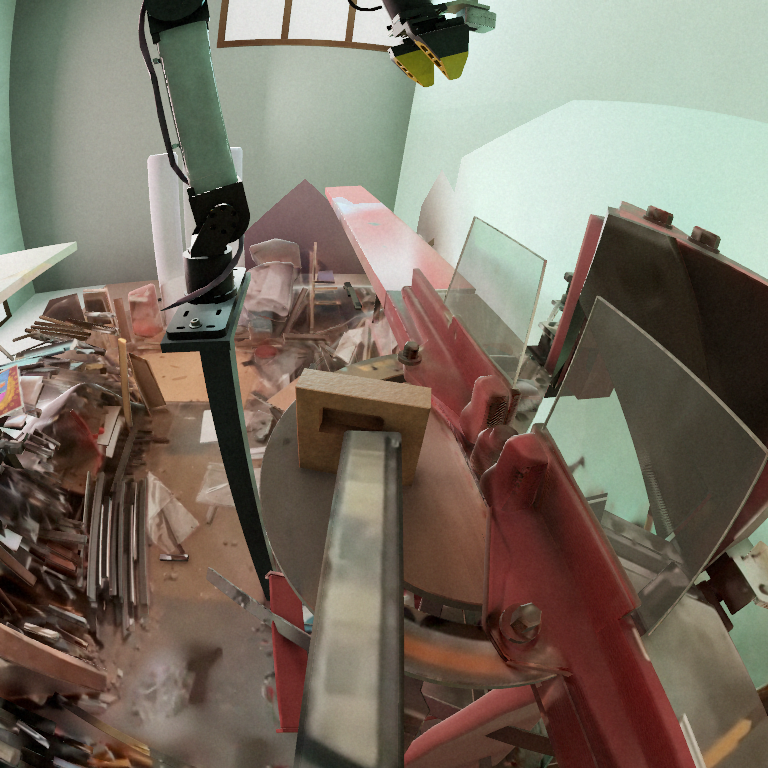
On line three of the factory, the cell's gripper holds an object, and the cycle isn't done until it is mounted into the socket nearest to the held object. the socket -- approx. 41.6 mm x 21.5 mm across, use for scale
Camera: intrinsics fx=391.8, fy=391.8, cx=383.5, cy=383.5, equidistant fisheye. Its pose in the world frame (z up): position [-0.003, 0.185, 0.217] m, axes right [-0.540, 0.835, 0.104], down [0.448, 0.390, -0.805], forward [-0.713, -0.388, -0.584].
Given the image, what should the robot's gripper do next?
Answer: Tilt the object's back end 8° to the left and 6° away from the viewer, pivoting on its leading end. Twist it 2° clockwise, as seen from its back end. Shift the object 15.6 mm to the left and 4.5 mm toward the viewer. Then slide it straight in.
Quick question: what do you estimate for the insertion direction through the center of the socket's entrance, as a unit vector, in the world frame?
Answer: [-0.90, -0.44, 0.00]
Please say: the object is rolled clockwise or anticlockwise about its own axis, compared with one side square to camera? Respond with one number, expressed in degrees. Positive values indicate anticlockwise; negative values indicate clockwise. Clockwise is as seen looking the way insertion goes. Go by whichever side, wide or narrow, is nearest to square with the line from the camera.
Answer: -4
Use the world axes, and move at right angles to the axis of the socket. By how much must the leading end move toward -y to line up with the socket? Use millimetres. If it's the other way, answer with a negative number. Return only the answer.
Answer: 13.5
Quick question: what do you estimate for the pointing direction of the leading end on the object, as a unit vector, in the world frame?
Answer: [-0.82, -0.57, -0.08]
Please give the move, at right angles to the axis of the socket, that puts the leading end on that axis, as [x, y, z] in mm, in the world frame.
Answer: [6.7, -13.5, 6.1]
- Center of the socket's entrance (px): (350,424)
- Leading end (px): (371,441)
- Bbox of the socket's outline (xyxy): [318, 406, 384, 442]
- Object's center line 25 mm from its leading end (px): (372,468)
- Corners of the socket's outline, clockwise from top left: (318,406), (384,417), (381,442), (318,431)
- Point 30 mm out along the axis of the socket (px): (340,458)
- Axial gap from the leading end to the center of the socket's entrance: 5.4 mm
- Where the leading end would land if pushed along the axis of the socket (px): (373,435)
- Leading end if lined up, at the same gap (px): (348,430)
